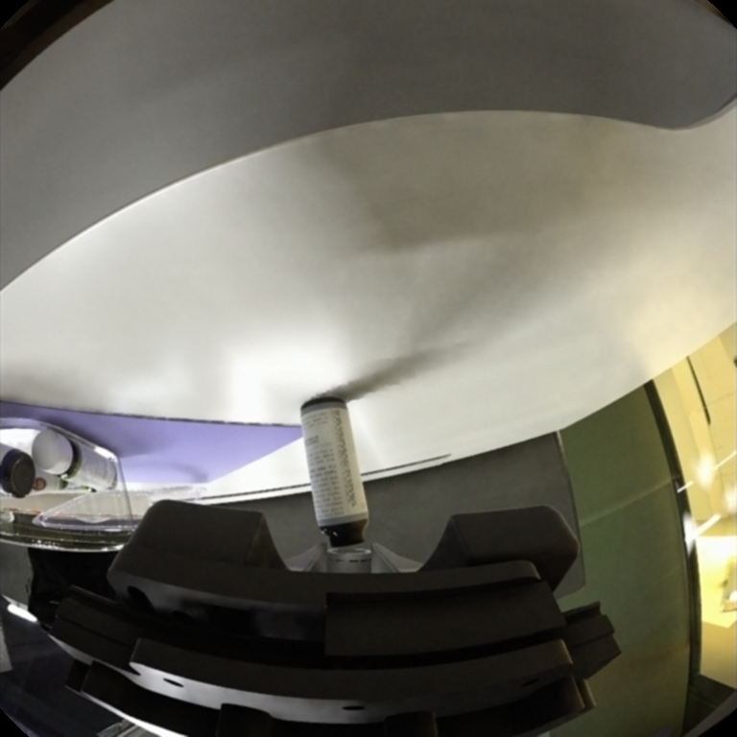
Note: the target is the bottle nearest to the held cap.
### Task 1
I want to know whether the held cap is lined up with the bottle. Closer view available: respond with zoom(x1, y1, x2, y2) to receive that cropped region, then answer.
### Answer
zoom(300, 500, 400, 600)
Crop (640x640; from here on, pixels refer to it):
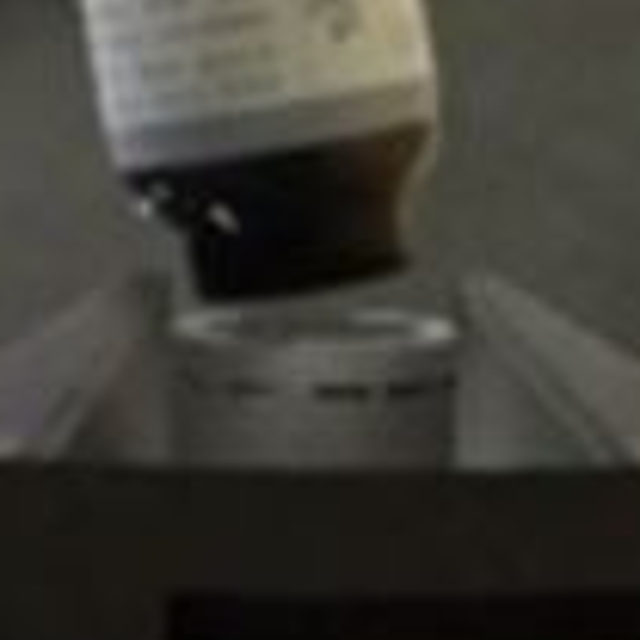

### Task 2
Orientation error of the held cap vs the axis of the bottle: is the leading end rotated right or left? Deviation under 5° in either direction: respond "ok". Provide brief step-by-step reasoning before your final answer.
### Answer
Leading end at (313, 328)
10 mm back along its center line: (312, 458)
If it were straight, that would be at (340, 456)
The difference has a component of 27.8 px left
At about 13.84 px/mm, that's 27.8 / 13.84 = 2.0 mm
Its tail end leans asin(2.0 / 10) = 12° that way, so its leading end points right
=> Right
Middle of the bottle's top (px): (305, 282)
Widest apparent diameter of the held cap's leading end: 294 px
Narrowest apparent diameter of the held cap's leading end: 35 px
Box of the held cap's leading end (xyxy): [167, 311, 460, 347]
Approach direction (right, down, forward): [-0.19, -0.91, 0.37]
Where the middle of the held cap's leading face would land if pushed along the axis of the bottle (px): (304, 282)
